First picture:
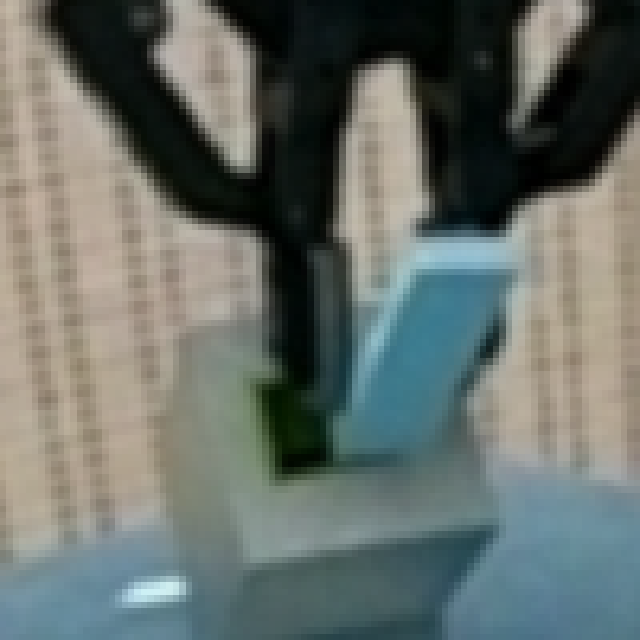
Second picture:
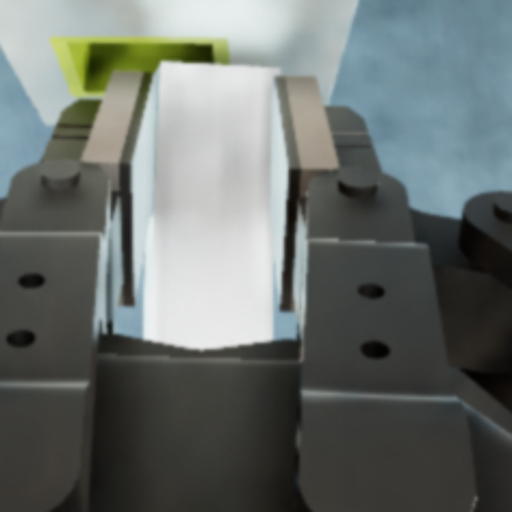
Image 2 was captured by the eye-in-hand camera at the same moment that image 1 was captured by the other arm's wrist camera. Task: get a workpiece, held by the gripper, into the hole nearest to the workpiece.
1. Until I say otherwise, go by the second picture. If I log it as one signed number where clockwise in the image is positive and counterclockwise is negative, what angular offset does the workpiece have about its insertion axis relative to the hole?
9°
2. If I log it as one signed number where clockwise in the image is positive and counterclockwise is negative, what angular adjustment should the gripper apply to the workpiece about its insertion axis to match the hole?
-9°
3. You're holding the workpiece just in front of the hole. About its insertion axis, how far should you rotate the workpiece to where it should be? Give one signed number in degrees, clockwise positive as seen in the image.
-9°
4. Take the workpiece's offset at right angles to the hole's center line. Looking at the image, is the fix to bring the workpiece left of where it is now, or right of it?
The fix is to bring it left.
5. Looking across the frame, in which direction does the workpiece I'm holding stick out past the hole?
To the right.
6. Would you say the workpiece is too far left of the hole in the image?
No
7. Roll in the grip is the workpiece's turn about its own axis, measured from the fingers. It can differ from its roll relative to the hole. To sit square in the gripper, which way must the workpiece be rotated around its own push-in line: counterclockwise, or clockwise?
It must be rotated counterclockwise, by 9 degrees.
